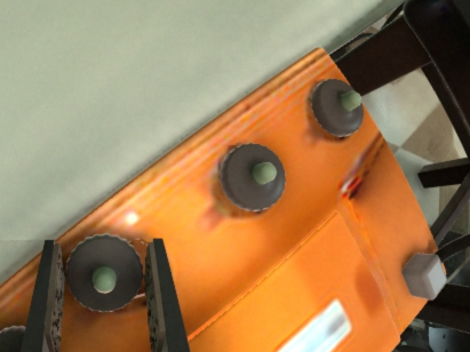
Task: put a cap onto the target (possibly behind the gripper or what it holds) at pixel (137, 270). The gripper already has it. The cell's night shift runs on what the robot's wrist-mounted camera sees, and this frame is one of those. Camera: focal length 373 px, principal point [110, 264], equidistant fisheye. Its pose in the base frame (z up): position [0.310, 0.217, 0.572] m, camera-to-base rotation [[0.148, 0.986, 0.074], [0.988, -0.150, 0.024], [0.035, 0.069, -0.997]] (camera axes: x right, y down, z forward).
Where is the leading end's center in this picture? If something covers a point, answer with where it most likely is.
[104, 271]
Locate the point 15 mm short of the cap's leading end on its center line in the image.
[104, 278]
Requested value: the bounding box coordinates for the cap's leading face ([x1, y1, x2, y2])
[66, 232, 142, 307]
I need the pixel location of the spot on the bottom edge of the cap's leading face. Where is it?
[104, 307]
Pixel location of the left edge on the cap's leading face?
[66, 271]
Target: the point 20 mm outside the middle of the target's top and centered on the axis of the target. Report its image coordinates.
[142, 274]
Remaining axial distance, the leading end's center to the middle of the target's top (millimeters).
Unclear when looking along the axis: probably 0 to 18 mm. A look from the side would help.
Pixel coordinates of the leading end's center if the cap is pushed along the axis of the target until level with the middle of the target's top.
[104, 270]
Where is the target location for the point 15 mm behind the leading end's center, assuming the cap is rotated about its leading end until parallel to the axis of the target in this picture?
[105, 274]
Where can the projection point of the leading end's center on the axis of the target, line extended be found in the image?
[138, 271]
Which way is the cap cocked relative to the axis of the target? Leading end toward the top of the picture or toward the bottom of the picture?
Up
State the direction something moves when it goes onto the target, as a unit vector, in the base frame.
[0.00, 0.00, -1.00]
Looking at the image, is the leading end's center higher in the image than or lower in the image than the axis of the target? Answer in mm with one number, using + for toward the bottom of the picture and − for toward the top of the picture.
-0.1
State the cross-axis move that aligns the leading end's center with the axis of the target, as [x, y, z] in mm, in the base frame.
[2.5, 15.9, 0.0]
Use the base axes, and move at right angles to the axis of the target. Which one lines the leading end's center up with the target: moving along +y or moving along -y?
+y
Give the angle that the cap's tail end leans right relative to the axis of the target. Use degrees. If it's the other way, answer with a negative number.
-1
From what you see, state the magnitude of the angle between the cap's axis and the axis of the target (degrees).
7°
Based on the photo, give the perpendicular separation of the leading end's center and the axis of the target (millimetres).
16.1 mm
